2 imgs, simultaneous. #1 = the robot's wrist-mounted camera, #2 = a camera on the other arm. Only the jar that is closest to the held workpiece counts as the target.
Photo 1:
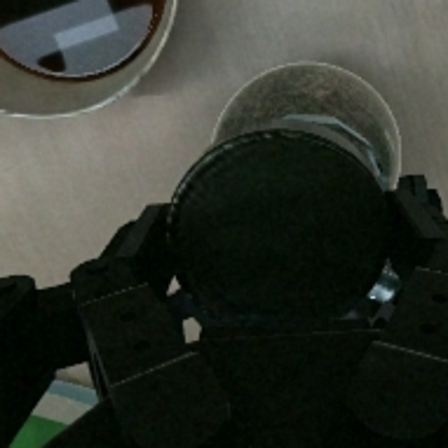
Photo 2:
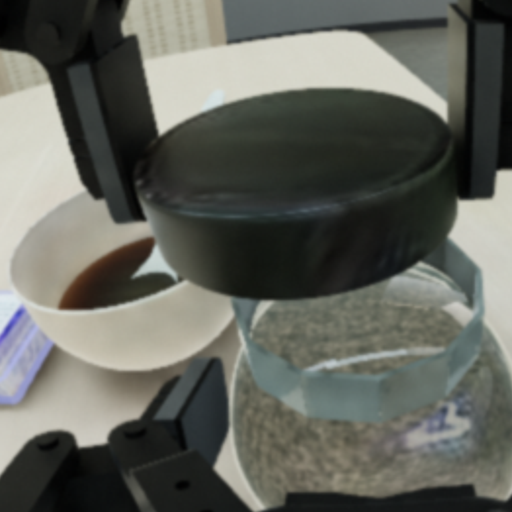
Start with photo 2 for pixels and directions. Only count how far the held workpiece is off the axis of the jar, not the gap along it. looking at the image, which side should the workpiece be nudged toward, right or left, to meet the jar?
right
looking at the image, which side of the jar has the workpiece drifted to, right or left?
left
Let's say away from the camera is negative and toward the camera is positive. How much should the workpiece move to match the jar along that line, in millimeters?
+3.6 mm
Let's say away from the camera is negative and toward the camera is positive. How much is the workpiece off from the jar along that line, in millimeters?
-3.6 mm
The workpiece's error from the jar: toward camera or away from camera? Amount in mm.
Away from camera, 3.6 mm.
